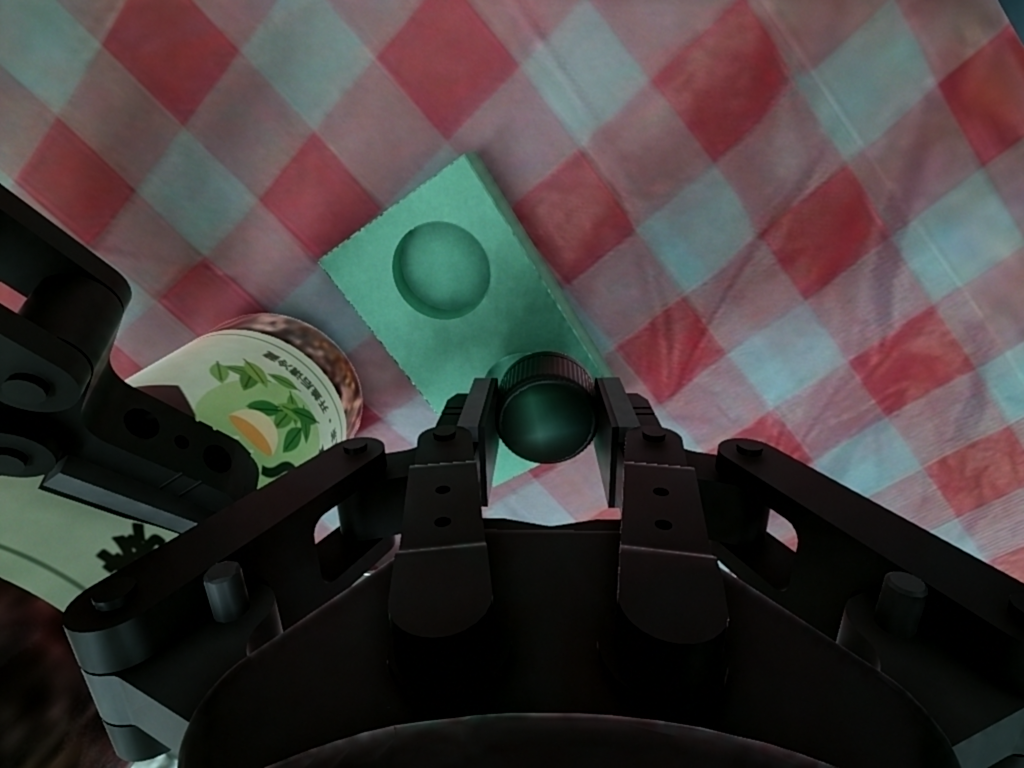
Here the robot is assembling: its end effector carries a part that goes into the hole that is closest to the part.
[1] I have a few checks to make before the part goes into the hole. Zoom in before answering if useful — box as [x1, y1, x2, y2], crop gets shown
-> [430, 260, 650, 480]
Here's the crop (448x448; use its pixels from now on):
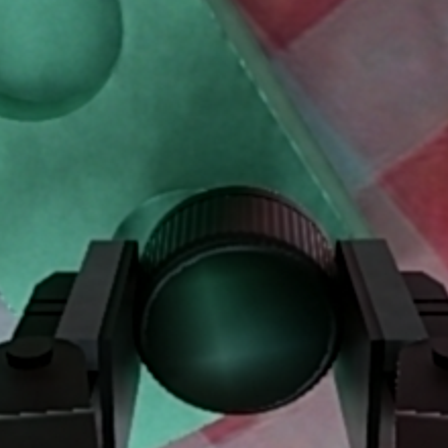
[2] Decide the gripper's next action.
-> Move the part 6 mm left and 7 mm away from the camera. Then push it straight in.
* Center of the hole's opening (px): (196, 274)
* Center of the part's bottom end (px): (236, 274)
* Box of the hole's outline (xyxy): [104, 188, 288, 353]
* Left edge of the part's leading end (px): (139, 269)
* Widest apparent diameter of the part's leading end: 196 px
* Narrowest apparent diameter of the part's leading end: 172 px
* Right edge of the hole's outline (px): (288, 280)
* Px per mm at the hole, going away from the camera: 5.4
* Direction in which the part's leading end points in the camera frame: [0.05, -0.45, 0.89]
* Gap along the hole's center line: 13 mm
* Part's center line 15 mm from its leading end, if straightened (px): (235, 323)
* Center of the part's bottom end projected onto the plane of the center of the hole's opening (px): (238, 238)
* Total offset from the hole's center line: 10 mm
